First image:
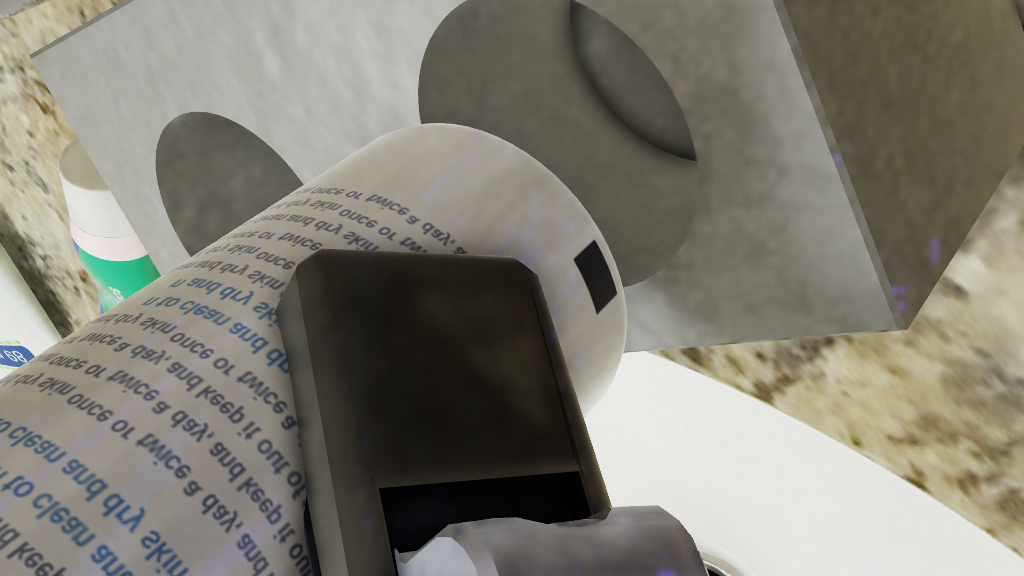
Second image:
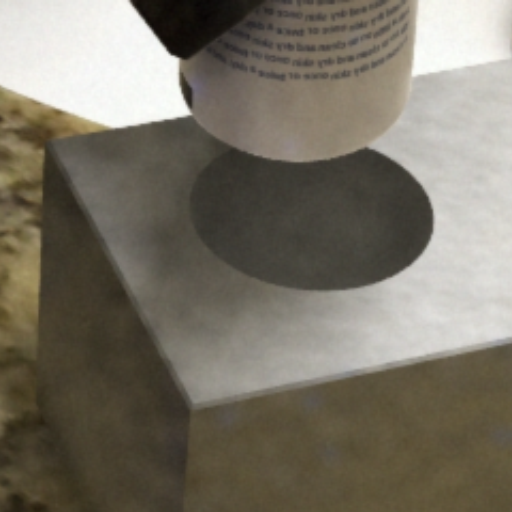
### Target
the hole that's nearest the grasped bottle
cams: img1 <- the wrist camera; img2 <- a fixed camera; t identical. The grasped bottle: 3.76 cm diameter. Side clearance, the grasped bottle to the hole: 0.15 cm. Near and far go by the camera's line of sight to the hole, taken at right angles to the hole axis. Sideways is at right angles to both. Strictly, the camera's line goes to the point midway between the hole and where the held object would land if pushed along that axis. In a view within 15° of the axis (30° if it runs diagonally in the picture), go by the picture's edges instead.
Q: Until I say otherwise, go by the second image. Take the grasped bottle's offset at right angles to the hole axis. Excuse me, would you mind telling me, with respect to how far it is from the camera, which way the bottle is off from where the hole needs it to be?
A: Too far from the camera
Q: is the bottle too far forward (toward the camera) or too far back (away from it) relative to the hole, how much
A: too far back, 4 mm
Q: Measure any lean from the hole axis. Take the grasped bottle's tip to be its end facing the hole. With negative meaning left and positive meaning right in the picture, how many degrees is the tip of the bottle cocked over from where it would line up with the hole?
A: 2°
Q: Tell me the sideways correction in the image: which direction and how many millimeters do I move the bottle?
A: Right, 5 mm
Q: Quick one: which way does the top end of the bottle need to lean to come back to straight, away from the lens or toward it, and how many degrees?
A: Away from the lens, 3°
